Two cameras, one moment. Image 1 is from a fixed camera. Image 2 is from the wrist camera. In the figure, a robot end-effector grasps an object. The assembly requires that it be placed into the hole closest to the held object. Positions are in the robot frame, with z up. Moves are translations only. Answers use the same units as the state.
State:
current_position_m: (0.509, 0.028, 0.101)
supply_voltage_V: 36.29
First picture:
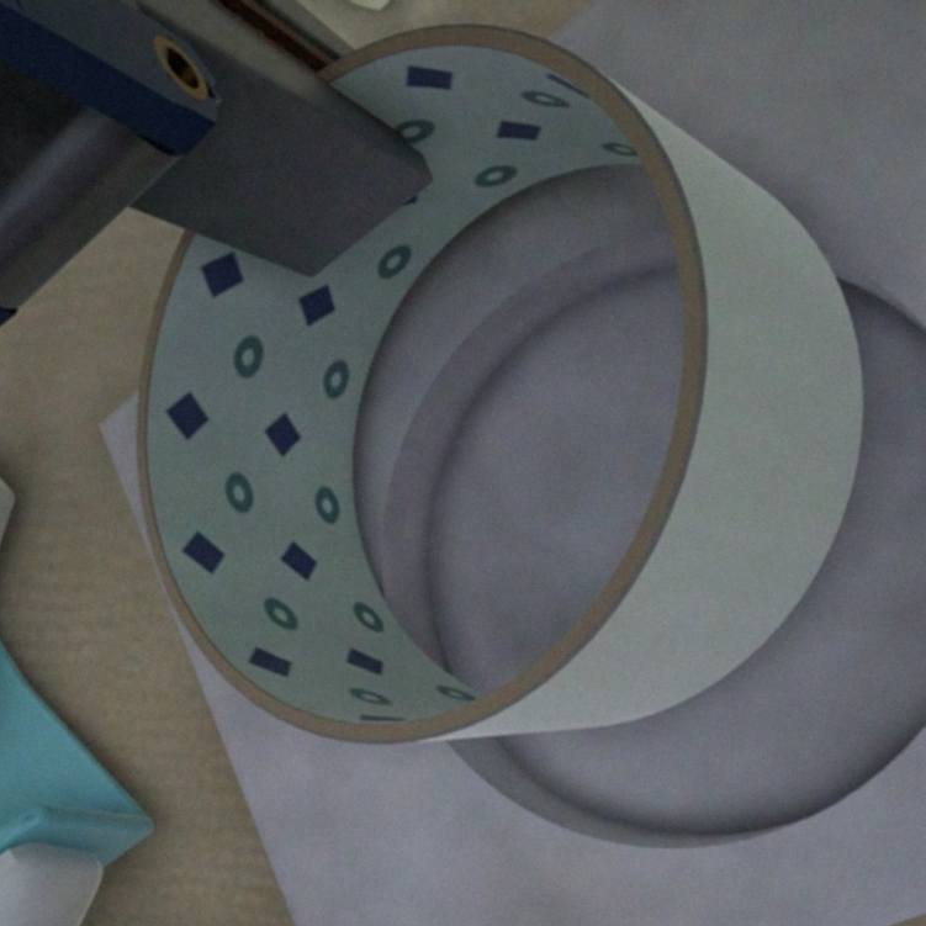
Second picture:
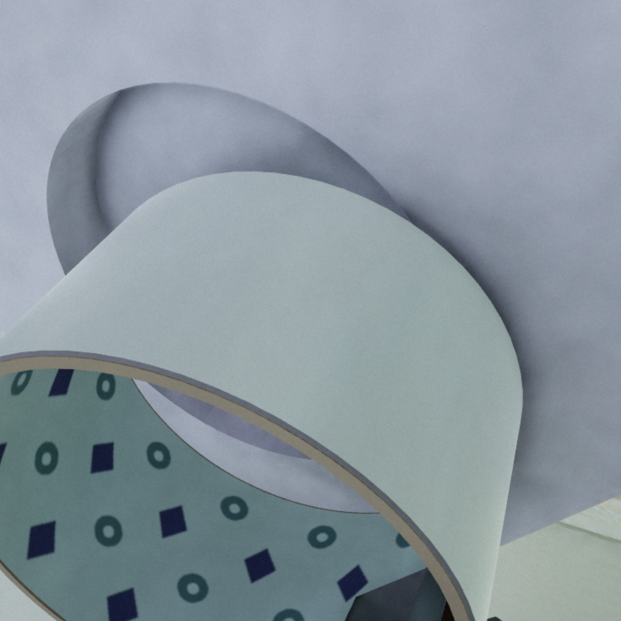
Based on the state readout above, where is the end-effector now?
(0.509, 0.028, 0.101)
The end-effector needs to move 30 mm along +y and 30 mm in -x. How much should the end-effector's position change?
(-0.030, 0.030, 0.000)
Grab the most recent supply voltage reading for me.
36.29 V
